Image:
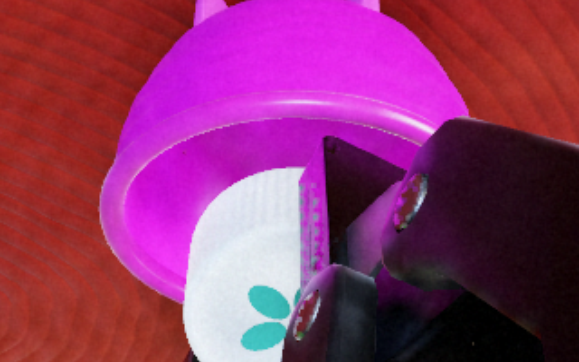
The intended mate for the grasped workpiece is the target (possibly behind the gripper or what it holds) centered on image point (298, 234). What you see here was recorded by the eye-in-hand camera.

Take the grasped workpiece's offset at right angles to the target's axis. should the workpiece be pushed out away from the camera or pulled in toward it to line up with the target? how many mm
pushed out away from the camera, 6.3 mm

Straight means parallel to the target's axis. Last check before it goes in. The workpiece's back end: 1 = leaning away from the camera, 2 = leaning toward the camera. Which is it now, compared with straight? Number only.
2
